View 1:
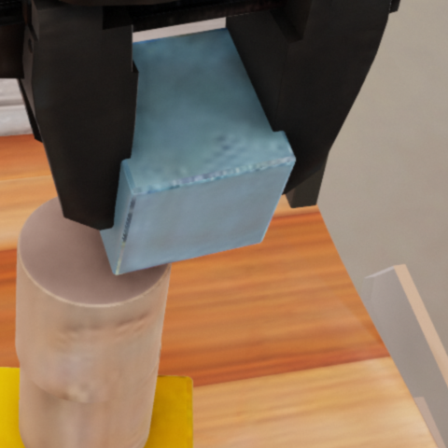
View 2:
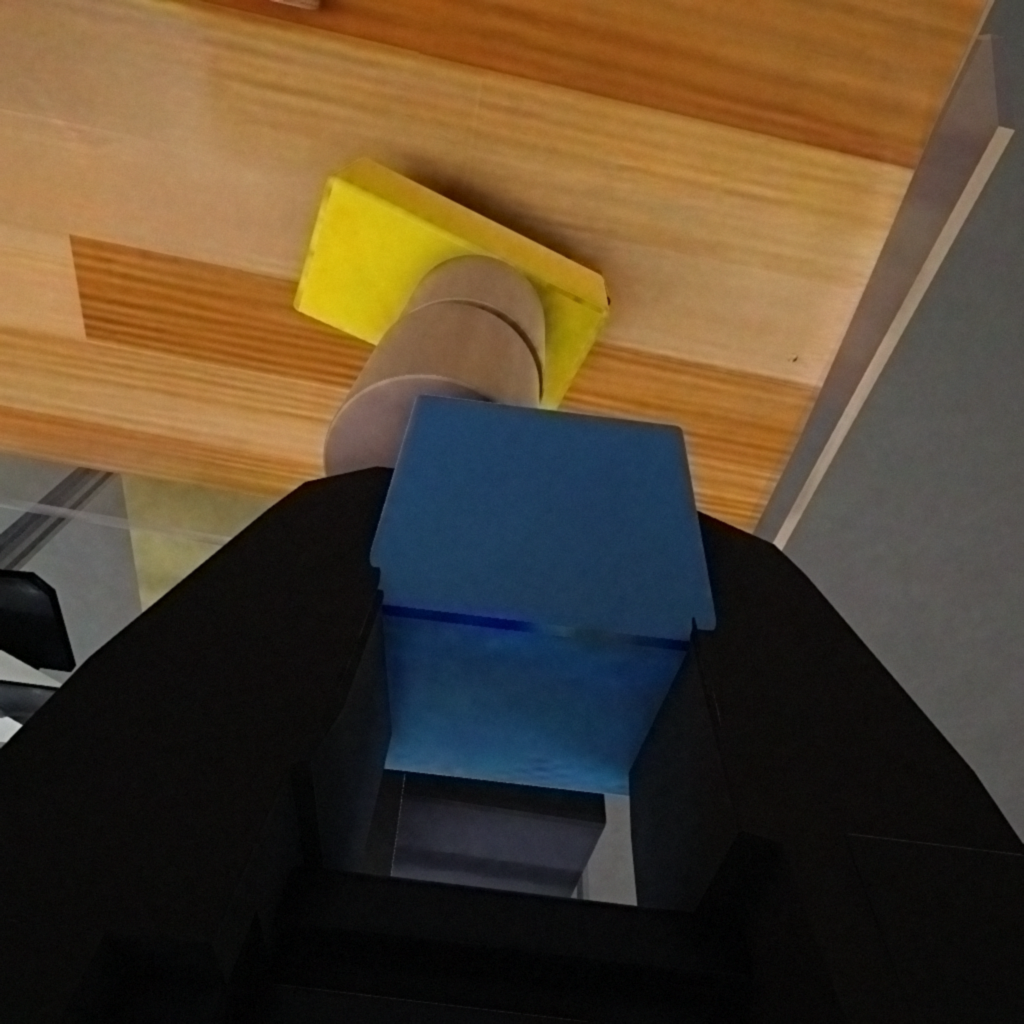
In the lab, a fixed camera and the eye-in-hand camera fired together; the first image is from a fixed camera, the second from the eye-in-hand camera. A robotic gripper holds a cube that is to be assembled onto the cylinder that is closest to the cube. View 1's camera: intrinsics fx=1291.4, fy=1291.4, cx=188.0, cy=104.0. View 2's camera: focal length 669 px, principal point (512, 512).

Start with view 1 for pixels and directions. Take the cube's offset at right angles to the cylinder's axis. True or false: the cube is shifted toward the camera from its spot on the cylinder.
False

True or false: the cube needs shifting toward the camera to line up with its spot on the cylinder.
True

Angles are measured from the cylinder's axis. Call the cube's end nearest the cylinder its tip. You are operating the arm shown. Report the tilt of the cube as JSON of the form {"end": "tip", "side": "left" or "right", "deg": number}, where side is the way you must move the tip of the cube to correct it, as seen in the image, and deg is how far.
{"end": "tip", "side": "right", "deg": 3}

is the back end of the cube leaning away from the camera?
no

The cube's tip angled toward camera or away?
away

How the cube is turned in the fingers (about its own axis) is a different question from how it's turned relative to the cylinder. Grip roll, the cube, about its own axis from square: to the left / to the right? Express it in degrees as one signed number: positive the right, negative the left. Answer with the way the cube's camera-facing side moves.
-1
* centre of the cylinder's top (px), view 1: (95, 244)
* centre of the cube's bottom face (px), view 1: (165, 192)
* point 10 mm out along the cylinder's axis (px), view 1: (98, 207)
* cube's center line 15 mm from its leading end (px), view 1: (176, 147)
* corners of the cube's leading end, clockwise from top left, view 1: (69, 140), (212, 114), (263, 245), (113, 277)
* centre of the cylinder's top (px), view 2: (429, 477)
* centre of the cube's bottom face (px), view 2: (533, 505)
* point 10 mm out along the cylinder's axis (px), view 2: (418, 519)
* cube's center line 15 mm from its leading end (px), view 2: (525, 602)
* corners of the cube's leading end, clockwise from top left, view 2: (416, 388), (684, 422), (623, 594), (417, 568)
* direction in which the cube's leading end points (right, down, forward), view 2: [0.08, -0.71, 0.70]
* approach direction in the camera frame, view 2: [0.04, -0.56, 0.83]
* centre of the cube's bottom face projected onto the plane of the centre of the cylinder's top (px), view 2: (534, 472)
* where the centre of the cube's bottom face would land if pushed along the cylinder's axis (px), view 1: (161, 220)
